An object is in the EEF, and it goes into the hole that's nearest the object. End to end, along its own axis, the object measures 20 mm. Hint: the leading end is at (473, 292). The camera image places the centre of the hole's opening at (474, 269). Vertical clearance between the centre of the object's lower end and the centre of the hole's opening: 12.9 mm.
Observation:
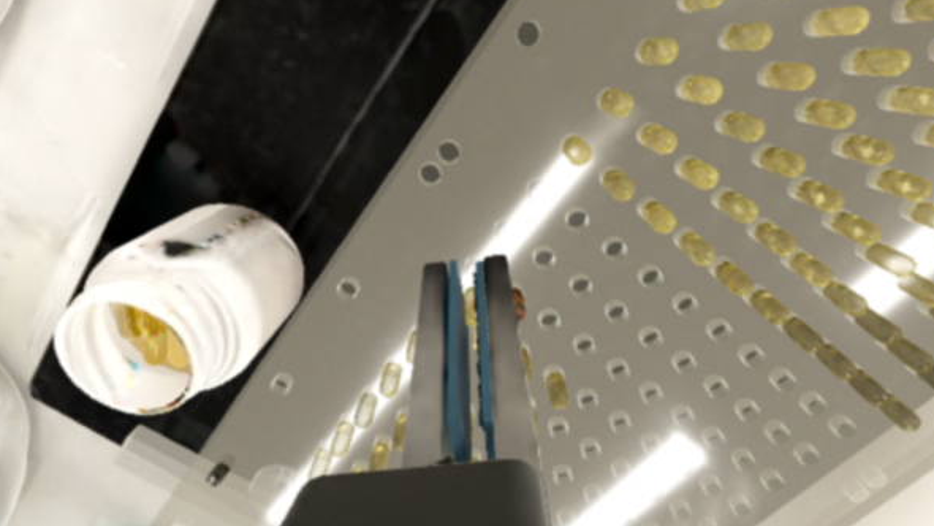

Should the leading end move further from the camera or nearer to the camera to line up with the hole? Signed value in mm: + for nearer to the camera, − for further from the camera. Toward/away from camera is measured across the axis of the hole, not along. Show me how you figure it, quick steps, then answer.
Leading end at (473, 292), hole at (474, 269)
Gap along the axis ≈ 12.9 mm
Pushed straight in, it lands at (474, 276)
Its miss has a component of 7.1 px further from the camera
Scale that way ≈ 2.98 px/mm
Offset = 7.1 / 2.98 = 2.4 mm
Answer: +2.4
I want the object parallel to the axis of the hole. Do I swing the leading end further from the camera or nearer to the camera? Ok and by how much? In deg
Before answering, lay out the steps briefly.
If it were straight, the object would be seen about 23° from end-on
It's seen about 21° from end-on
Its tail end leans 23 - 21 = 2° nearer to the camera, so its leading end points further from the camera
Answer: nearer, 2 degrees
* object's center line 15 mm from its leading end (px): (472, 312)
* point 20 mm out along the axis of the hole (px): (474, 294)
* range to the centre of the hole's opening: 17.8 cm
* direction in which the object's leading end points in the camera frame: [0.05, -0.40, 0.92]
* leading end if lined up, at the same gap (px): (474, 285)
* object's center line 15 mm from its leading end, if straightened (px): (473, 314)
